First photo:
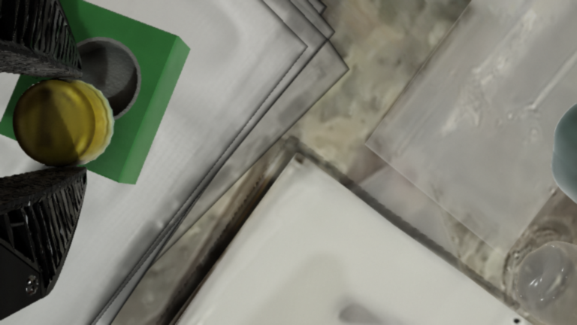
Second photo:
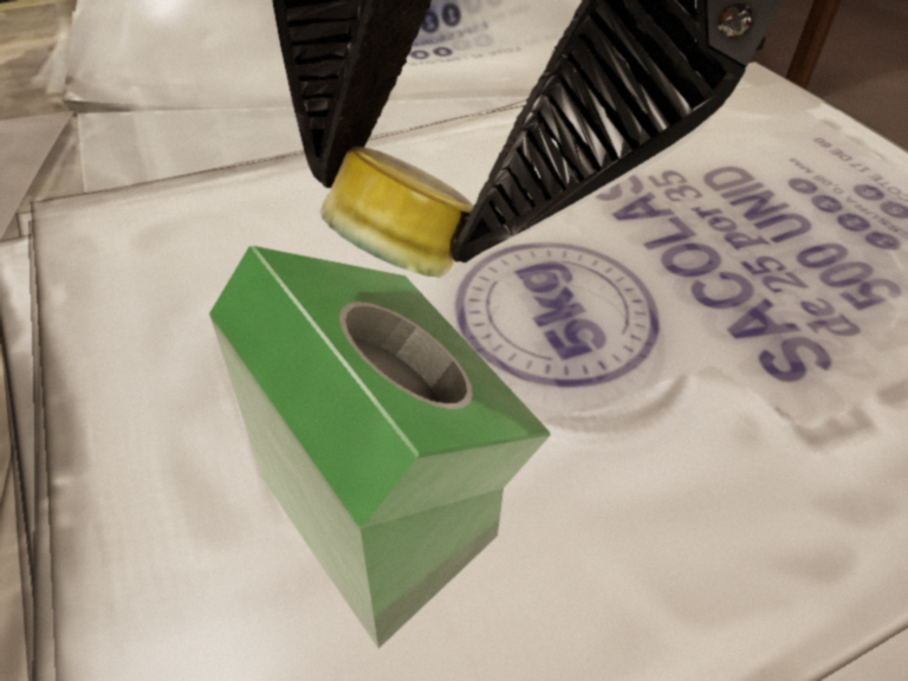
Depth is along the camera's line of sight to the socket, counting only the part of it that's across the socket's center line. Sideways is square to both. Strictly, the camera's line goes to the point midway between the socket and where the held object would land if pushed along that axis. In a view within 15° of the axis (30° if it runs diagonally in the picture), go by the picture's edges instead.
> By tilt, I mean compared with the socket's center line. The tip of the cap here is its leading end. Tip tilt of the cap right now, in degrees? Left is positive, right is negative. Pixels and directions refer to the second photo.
-8°

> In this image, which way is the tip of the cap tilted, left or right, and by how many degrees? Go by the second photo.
Right, 8 degrees

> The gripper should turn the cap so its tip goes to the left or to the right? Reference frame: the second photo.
So the tip goes to the left.

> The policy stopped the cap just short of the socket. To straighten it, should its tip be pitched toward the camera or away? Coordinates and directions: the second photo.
Its tip should be pitched away from the camera.

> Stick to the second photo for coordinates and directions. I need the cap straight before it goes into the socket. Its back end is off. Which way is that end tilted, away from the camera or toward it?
Away from the camera.

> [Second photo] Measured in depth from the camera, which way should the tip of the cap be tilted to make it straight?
Away from the camera

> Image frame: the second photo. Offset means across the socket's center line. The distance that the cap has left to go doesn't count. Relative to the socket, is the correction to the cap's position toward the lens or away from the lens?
Toward the lens

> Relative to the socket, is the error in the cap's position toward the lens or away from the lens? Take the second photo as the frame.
Away from the lens

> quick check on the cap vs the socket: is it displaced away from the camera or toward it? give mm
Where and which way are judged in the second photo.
away from the camera, 6 mm

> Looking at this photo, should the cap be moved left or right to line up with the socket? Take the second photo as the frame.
It should be moved right.
